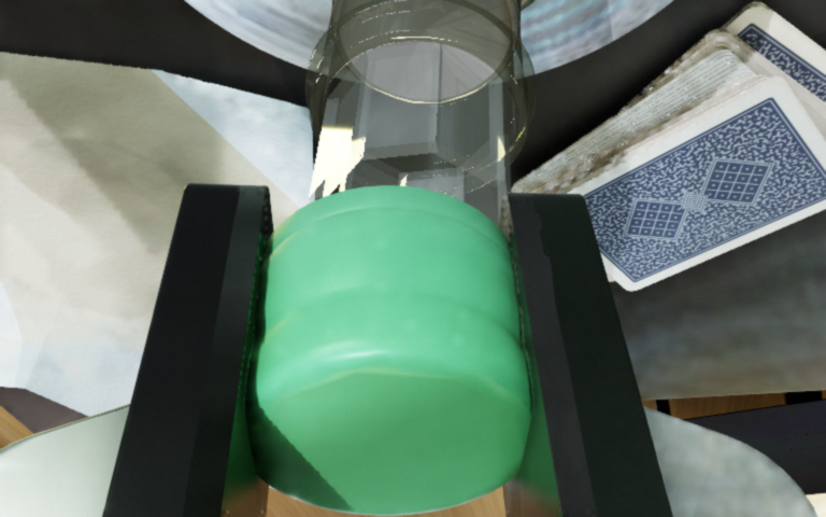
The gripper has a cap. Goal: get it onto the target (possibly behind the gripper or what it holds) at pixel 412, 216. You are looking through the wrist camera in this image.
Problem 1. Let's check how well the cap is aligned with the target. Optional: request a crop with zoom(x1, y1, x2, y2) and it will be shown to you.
zoom(110, 0, 620, 510)
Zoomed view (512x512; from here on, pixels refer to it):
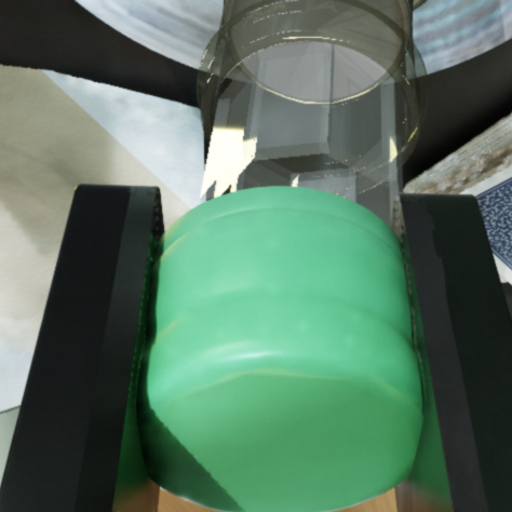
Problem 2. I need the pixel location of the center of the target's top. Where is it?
(304, 217)
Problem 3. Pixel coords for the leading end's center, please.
(279, 282)
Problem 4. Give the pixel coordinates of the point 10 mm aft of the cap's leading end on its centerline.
(280, 365)
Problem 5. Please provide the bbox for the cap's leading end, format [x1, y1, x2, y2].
[148, 183, 409, 360]
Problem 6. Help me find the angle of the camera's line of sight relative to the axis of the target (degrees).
47 degrees
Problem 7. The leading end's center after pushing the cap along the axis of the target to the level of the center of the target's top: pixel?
(283, 239)
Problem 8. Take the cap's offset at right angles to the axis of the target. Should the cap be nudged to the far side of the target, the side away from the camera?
No
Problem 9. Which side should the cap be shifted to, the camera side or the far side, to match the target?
The camera side, 3.5 mm.
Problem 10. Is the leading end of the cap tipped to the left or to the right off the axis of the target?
left
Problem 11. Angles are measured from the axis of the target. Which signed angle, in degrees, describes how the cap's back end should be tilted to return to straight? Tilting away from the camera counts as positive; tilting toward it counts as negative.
+4°
